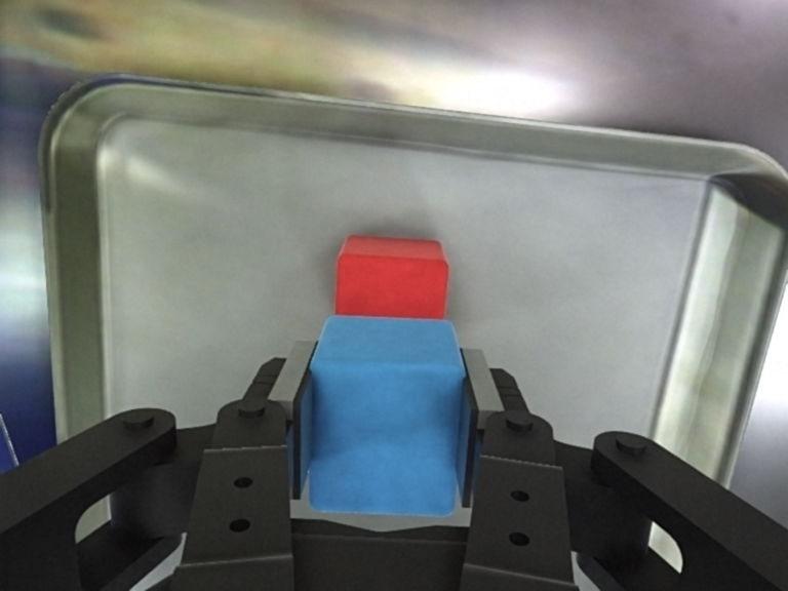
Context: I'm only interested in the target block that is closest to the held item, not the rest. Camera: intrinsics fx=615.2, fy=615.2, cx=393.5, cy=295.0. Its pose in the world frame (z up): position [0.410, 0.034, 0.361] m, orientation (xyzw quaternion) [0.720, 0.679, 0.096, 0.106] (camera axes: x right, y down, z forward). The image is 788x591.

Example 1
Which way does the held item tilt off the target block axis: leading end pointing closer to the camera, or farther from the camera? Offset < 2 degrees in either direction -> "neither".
neither
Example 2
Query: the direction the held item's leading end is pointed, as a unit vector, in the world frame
[0.00, 0.00, -1.00]
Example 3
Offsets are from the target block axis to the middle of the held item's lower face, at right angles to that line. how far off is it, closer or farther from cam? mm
farther, 7.3 mm
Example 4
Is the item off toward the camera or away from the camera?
away from the camera
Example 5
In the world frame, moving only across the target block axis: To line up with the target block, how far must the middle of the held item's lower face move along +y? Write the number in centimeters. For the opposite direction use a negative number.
0.06
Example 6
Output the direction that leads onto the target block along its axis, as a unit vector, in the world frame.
[0.00, 0.00, -1.00]
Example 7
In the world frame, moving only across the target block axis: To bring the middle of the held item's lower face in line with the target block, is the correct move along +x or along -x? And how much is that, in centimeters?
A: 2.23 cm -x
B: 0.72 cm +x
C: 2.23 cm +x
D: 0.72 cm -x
D
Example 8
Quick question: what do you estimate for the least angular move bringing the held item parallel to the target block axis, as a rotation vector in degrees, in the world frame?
[0, 0, 0]
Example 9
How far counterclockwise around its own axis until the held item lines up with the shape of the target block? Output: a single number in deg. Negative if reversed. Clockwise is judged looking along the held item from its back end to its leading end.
-2
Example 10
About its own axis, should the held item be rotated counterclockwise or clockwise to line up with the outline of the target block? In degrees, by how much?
2 degrees clockwise
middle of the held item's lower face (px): [387, 380]
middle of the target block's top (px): [389, 318]
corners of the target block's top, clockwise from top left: [338, 256], [448, 263], [438, 377], [333, 370]
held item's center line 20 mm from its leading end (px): [385, 413]
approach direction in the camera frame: [0.01, -0.28, 0.96]
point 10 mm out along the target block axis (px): [389, 328]
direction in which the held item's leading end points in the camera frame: [0.01, -0.28, 0.96]
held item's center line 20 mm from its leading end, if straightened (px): [386, 414]
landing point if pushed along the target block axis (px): [389, 339]
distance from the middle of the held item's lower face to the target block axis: 0.73 cm
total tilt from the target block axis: 0 degrees
